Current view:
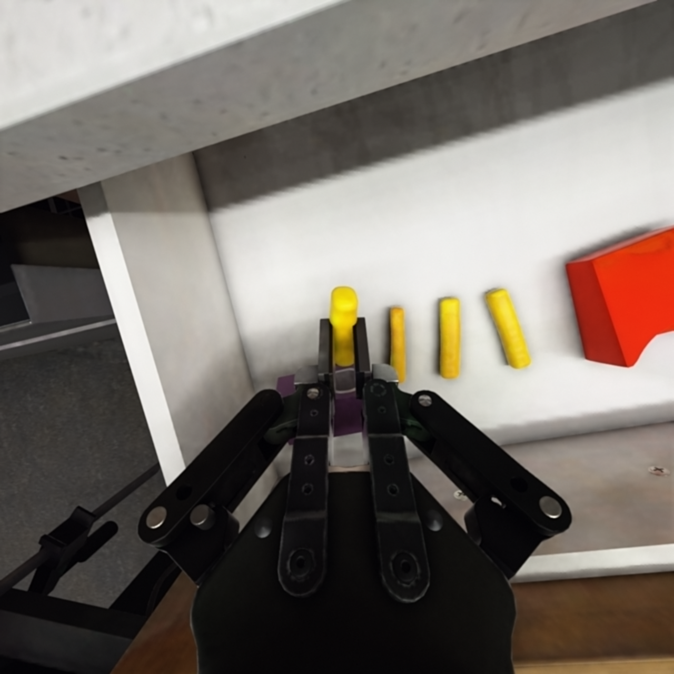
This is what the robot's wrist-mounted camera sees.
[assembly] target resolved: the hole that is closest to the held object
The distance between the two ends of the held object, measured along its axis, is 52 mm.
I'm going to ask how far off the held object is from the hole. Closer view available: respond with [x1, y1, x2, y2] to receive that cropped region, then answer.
[260, 290, 400, 430]
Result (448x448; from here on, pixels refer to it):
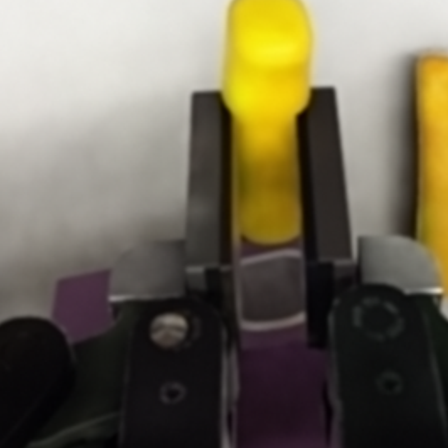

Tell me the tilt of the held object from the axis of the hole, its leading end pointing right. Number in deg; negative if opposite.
-9

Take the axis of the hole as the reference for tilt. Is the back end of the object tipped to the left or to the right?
right

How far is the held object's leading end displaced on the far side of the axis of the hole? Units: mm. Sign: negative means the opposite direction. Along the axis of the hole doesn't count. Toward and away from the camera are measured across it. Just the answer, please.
3

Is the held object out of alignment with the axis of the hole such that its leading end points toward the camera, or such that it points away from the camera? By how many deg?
Away, 18 degrees

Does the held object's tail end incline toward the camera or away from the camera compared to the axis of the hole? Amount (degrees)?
Toward, 18 degrees

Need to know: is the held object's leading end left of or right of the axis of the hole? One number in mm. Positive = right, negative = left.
3

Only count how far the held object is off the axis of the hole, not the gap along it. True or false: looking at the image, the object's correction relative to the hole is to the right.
False

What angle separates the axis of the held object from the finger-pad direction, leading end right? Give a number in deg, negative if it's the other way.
-2

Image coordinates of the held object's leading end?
(267, 217)

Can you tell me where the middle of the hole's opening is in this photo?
(271, 287)

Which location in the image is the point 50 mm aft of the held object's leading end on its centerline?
(269, 23)

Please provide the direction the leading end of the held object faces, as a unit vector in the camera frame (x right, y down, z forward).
[0.01, 0.62, 0.79]

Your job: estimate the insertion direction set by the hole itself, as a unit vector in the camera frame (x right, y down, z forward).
[0.22, 0.79, 0.57]

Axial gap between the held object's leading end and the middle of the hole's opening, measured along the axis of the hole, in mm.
15 mm

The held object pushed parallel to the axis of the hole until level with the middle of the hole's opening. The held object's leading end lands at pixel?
(283, 274)

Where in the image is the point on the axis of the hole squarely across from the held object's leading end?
(255, 230)
